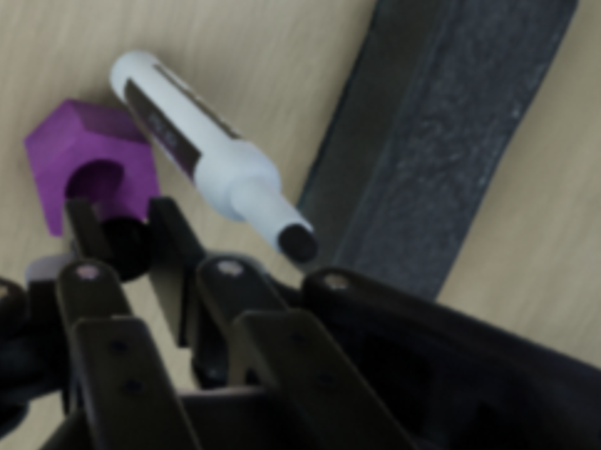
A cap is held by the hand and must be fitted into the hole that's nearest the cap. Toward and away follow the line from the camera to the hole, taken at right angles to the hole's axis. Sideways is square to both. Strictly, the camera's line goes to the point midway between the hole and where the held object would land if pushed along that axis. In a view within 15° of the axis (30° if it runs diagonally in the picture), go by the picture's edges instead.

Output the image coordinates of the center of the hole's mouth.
(99, 191)

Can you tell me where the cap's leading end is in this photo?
(109, 223)

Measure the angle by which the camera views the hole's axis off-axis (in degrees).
29.8 degrees

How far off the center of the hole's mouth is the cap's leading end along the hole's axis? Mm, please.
18.7 mm

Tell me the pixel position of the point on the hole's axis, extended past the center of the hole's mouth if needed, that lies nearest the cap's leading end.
(113, 220)

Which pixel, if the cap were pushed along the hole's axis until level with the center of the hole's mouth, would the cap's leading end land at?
(95, 194)

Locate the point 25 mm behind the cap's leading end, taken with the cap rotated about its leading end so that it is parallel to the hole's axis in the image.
(131, 271)

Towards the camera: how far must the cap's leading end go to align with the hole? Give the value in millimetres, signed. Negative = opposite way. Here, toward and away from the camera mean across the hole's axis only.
0.3

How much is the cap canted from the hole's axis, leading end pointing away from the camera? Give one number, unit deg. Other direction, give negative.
12.7

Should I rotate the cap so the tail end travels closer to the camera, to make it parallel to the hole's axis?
no

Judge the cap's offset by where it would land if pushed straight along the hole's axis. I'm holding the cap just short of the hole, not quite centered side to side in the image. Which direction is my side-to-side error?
Leftward.

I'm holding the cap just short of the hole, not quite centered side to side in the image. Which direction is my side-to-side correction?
Rightward.
